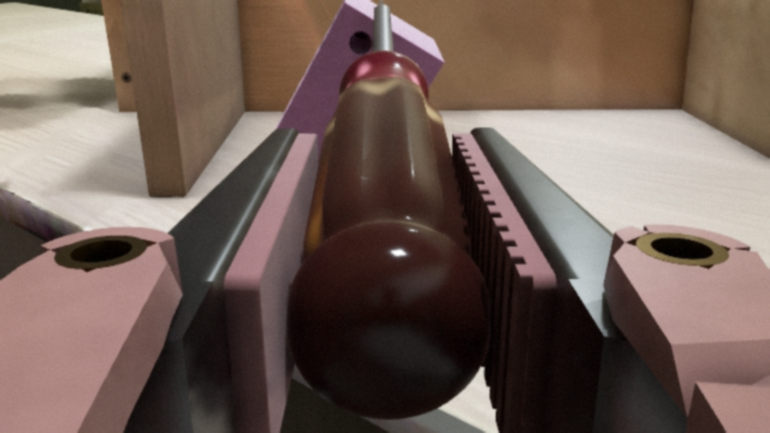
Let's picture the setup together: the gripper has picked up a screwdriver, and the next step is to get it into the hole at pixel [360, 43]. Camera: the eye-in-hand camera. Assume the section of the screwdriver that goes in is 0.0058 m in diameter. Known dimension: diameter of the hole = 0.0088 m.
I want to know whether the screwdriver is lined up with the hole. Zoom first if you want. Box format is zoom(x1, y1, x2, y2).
zoom(300, 0, 430, 130)
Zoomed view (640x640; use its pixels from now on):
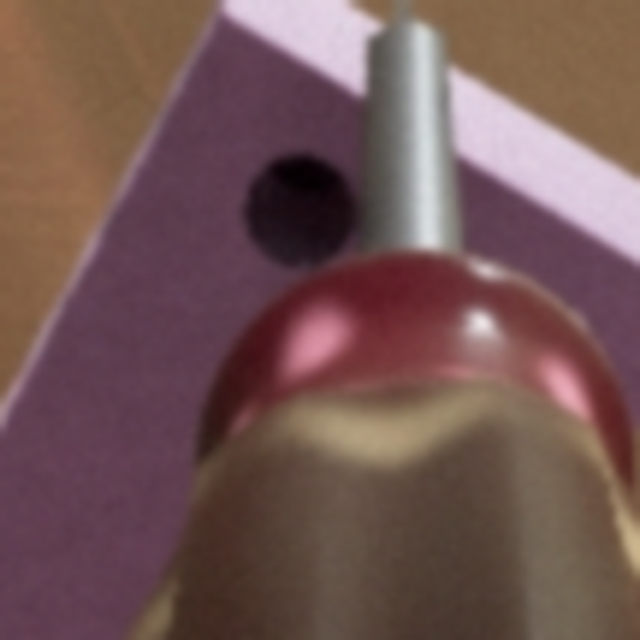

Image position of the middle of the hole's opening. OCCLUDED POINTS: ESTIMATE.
(300, 212)

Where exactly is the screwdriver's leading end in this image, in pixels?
(406, 36)

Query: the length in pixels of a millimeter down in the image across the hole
12.8

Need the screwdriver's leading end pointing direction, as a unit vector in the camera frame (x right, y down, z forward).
[-0.01, -0.47, 0.88]

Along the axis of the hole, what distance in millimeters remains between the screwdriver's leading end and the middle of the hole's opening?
Can't tell exactly from nearly end-on: probably 8 to 36 mm. A side view would help.

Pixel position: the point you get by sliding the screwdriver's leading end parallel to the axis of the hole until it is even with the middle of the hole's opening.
(404, 13)

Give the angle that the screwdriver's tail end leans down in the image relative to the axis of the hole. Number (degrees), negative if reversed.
4

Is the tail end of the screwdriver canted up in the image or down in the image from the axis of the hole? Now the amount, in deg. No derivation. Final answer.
Down, 4°

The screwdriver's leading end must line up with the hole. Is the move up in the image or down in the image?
Down

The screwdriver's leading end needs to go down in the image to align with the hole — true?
Yes

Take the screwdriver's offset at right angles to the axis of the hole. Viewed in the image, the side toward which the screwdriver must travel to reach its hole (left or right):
Left

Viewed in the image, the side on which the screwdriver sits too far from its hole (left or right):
Right

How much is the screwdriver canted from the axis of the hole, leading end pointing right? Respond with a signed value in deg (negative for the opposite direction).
0
